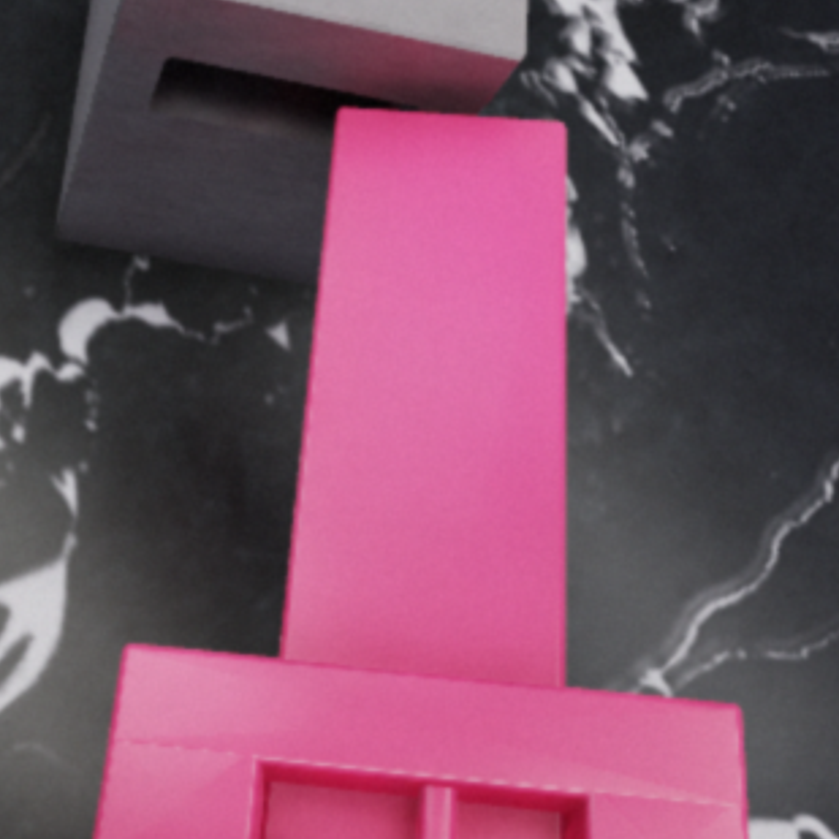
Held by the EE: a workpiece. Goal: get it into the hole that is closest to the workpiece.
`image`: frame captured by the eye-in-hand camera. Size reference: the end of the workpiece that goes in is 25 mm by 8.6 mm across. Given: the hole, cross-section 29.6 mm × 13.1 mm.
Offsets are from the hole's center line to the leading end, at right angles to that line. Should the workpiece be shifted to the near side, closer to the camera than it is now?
No

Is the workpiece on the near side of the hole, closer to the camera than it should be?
Yes

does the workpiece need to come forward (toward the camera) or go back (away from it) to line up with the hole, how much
back, 3.4 mm

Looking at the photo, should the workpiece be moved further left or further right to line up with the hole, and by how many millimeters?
Further left, 19.0 mm

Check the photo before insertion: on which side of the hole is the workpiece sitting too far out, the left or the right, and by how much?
The right, 19.0 mm

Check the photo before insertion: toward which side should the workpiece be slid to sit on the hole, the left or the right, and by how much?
The left, 19.0 mm

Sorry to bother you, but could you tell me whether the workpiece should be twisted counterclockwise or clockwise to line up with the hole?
Clockwise

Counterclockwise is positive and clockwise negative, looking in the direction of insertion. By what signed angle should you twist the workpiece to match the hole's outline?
-16°

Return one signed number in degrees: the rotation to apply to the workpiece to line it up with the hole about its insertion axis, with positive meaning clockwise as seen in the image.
16

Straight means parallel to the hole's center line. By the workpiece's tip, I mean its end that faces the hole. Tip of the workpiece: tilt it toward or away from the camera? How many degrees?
Toward, 11°

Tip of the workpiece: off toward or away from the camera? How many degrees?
Away, 11°

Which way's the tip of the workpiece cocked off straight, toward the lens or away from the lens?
Away
